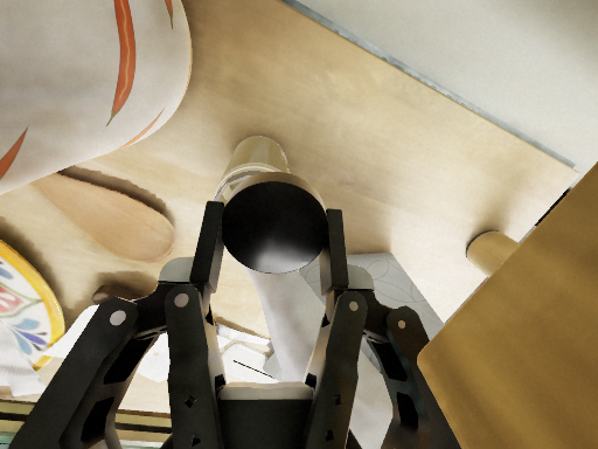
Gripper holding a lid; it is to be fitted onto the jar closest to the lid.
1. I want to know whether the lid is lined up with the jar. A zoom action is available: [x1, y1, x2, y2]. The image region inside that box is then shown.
[170, 140, 390, 360]
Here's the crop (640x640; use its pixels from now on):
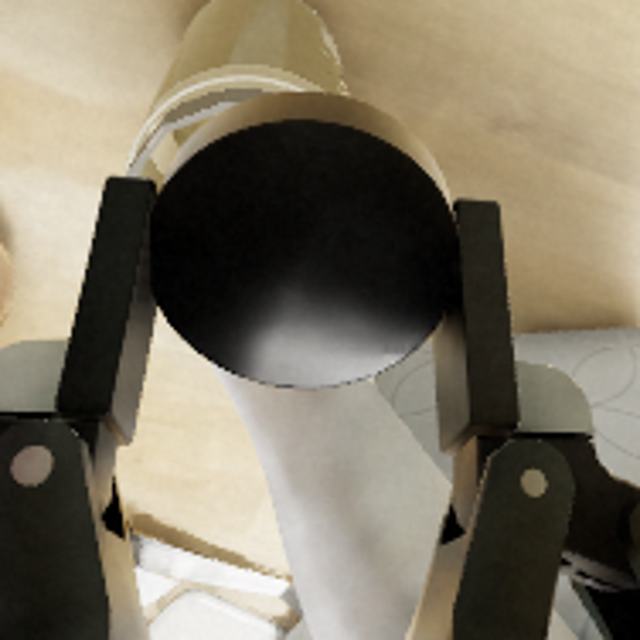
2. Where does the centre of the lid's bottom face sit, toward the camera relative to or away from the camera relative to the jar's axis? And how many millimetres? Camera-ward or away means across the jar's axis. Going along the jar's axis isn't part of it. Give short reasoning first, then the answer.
Leading end at (307, 230), jar at (247, 221)
Gap along the axis ≈ 6.3 mm
Pushed straight on, it lands at (306, 214)
Its miss has a component of 8.0 px toward the camera
Scale that way ≈ 4.96 px/mm
Offset = 8.0 / 4.96 = 1.6 mm
Answer: toward, 1.6 mm
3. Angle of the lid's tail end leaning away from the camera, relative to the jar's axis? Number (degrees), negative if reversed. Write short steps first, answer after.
Leading end at (307, 230)
10 mm back along its center line: (304, 259)
If it were straight, that would be at (308, 258)
The difference has a component of 1.1 px away from the camera
At about 5.39 px/mm, that's 1.1 / 5.39 = 0.2 mm
Its tail end leans asin(0.2 / 10) = 1° that way, so its leading end points toward the camera
Answer: 1
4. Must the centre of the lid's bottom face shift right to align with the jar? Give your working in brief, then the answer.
Leading end at (307, 230), jar at (247, 221)
Gap along the axis ≈ 6.3 mm
Pushed straight on, it lands at (306, 214)
Its miss has a component of 58.7 px right
Scale that way ≈ 5.57 px/mm
Offset = 58.7 / 5.57 = 10.5 mm
Answer: no
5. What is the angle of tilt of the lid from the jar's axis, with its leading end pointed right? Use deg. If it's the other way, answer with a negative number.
4
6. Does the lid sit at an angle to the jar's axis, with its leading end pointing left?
no
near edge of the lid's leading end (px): (313, 88)
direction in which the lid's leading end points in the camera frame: [-0.04, -0.49, 0.87]
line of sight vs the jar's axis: 26°
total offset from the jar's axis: 10.7 mm
